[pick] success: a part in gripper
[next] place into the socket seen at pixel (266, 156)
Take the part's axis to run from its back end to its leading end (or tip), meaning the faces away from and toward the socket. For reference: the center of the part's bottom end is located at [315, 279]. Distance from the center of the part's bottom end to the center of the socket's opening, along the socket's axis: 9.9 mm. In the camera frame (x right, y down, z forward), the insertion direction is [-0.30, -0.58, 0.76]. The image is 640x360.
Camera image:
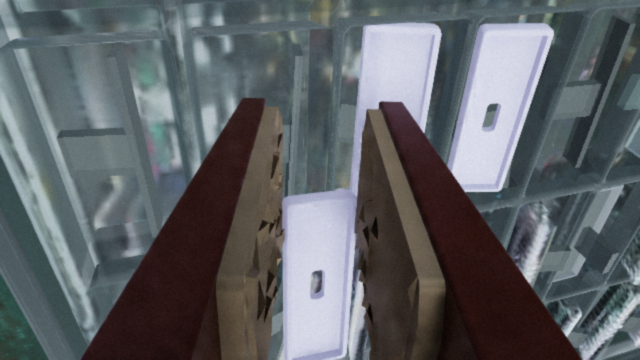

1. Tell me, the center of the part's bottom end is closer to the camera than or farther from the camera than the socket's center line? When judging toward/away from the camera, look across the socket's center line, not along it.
Farther
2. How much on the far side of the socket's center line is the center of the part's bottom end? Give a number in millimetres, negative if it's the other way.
+21.8
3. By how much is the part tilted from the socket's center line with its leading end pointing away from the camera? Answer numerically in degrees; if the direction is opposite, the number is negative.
+9.3
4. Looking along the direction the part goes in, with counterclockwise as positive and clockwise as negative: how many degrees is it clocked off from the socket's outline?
-2.6°
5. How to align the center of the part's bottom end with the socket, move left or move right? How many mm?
0.2 mm left
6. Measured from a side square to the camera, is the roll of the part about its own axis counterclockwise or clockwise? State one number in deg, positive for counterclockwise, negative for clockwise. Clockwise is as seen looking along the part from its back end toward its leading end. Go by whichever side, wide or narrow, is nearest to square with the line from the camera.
-19.6
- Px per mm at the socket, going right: 6.1
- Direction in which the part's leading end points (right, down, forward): [-0.28, -0.44, 0.85]
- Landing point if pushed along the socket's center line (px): [300, 241]
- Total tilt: 9.4°
